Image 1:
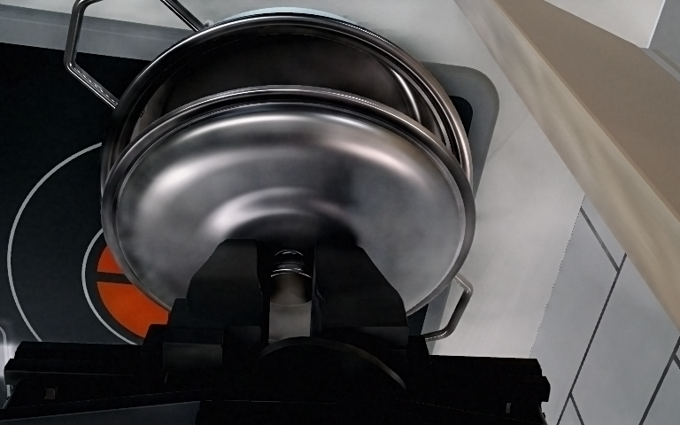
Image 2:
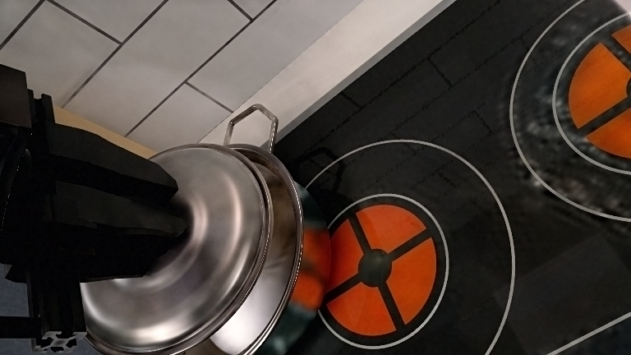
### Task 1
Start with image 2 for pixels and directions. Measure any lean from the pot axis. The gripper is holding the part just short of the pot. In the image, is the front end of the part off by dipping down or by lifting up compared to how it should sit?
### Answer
down
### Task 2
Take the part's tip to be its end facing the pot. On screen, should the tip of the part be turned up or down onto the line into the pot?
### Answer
up
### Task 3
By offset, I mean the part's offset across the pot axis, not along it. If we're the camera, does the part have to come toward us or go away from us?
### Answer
toward us
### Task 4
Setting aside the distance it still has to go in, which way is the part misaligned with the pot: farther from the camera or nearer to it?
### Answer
Farther
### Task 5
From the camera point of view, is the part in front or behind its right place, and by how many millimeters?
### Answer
Behind, 1.1 mm
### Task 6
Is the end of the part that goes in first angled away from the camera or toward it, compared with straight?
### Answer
away
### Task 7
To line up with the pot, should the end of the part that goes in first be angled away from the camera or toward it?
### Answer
toward
